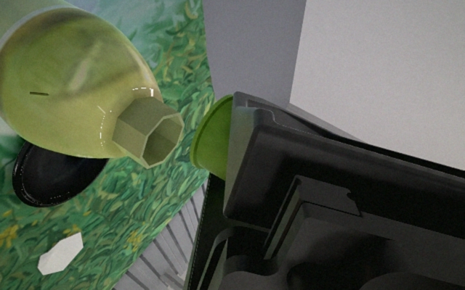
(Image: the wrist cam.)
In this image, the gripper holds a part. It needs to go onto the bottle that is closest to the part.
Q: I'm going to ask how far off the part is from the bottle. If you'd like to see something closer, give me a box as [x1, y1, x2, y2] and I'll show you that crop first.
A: [70, 0, 280, 210]
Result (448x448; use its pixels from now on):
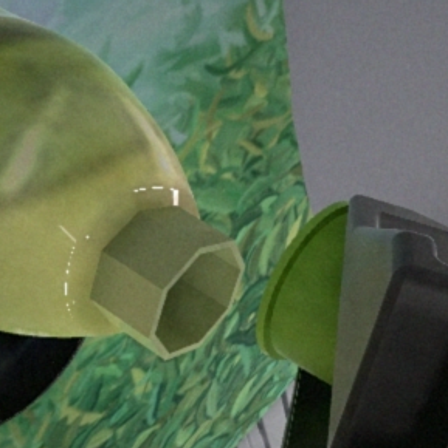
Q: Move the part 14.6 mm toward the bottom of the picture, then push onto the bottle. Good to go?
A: Yes. It's already straight, so go ahead.
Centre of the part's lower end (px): (312, 280)
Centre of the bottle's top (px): (199, 300)
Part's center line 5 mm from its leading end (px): (333, 292)
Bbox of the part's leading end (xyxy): [256, 201, 362, 356]
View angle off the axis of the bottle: 61 degrees
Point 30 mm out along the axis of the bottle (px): (324, 381)
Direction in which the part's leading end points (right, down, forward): [-0.81, -0.47, 0.34]
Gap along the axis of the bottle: 17.3 mm
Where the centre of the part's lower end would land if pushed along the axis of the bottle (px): (241, 238)
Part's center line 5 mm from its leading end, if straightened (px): (333, 293)
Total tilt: 1 degree
